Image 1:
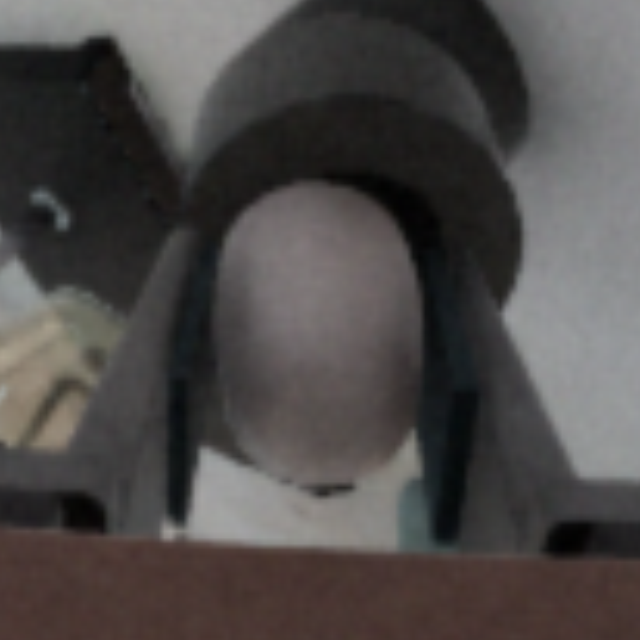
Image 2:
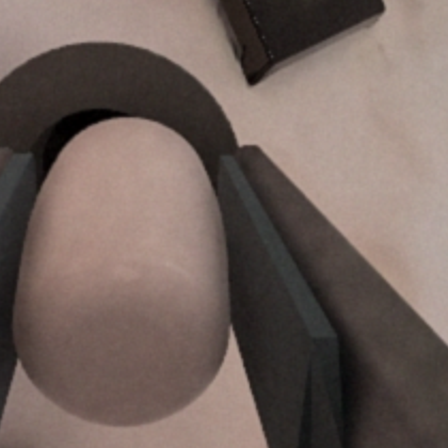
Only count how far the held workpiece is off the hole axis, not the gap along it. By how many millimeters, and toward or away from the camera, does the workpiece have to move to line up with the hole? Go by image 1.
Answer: 1 mm away from the camera.
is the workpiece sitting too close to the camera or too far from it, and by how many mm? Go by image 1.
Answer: too close to the camera, 1 mm
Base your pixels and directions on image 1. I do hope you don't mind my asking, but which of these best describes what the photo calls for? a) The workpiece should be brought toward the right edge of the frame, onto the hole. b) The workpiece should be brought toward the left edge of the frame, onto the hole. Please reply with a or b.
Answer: a
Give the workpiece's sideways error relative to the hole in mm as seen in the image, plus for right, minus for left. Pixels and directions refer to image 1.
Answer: -6 mm
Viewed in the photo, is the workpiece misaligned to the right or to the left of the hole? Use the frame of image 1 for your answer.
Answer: Left
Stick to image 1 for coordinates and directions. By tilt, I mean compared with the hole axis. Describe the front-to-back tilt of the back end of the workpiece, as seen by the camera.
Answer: Leaning toward the camera
